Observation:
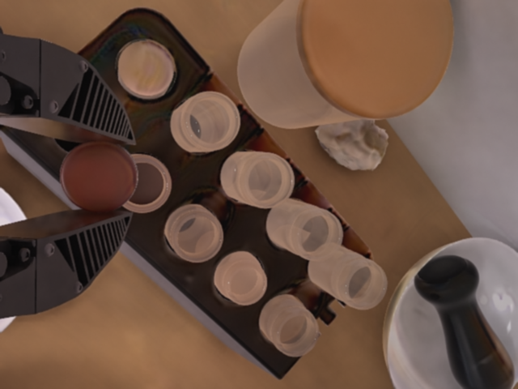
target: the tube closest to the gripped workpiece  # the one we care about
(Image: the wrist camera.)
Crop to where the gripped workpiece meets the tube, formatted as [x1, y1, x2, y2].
[0, 40, 260, 300]
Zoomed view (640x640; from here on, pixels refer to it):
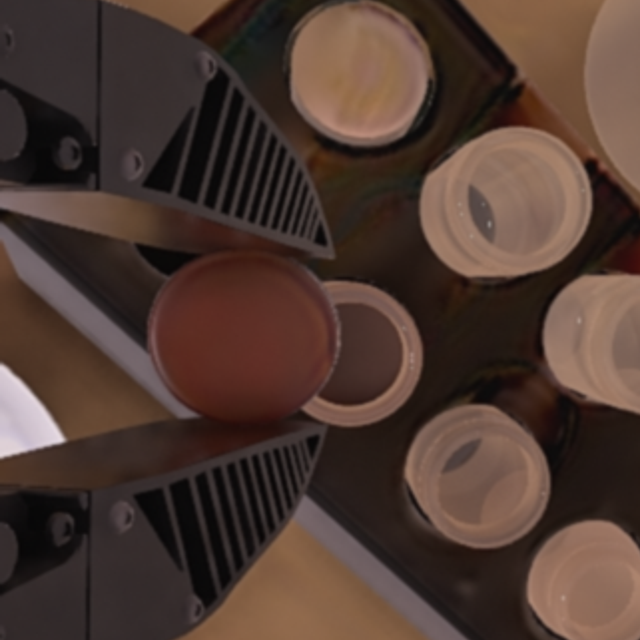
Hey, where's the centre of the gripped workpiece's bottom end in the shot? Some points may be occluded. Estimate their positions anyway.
(250, 334)
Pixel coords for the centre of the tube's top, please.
(352, 358)
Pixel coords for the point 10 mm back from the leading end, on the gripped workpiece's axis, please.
(246, 336)
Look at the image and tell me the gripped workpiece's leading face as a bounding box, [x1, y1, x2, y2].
[156, 247, 339, 419]
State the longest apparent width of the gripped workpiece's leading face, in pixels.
185
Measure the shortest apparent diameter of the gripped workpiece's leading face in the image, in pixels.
172
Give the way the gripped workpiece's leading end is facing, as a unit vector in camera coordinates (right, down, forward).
[-0.29, -0.08, 0.95]
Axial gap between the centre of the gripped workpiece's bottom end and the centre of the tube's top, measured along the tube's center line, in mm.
Hard to tell from nearly end-on: about 0 to 11 mm. A look from the side would settle it.
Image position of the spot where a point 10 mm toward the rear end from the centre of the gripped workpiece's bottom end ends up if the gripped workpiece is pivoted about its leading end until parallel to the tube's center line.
(247, 337)
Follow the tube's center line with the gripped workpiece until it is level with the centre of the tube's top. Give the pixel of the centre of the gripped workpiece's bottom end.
(252, 332)
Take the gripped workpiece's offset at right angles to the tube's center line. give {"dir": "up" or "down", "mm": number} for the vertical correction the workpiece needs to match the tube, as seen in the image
{"dir": "down", "mm": 5.2}
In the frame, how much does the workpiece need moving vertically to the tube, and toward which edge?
5.2 mm, toward the bottom edge
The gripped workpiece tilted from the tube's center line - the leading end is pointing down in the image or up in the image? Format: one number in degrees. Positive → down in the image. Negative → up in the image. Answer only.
1
